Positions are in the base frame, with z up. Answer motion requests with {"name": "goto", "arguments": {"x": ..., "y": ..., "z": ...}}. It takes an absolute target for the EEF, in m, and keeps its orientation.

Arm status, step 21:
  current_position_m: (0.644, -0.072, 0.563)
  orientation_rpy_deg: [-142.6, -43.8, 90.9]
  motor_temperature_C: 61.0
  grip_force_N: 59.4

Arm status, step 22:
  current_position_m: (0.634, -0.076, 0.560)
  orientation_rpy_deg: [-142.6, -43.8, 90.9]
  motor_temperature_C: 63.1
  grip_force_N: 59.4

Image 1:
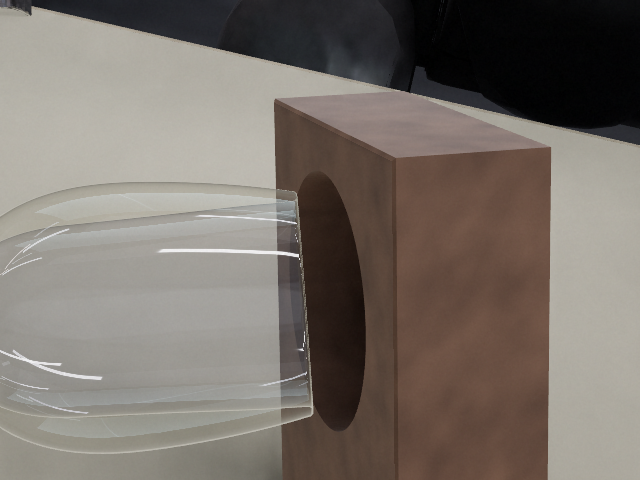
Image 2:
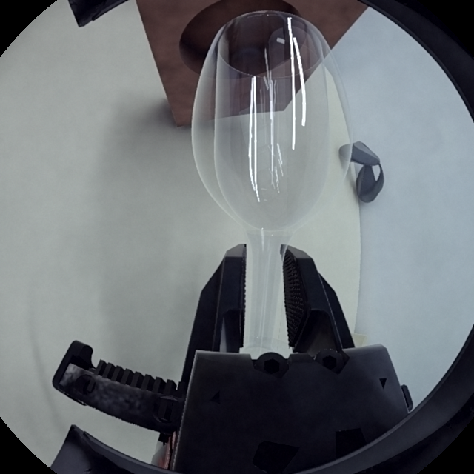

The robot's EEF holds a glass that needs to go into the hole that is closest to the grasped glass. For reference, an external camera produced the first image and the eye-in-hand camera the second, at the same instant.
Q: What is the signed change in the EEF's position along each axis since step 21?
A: (-0.010, -0.004, -0.003)

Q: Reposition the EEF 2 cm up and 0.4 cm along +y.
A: {"name": "goto", "arguments": {"x": 0.634, "y": -0.072, "z": 0.580}}

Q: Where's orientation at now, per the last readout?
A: [-142.6, -43.8, 90.9]
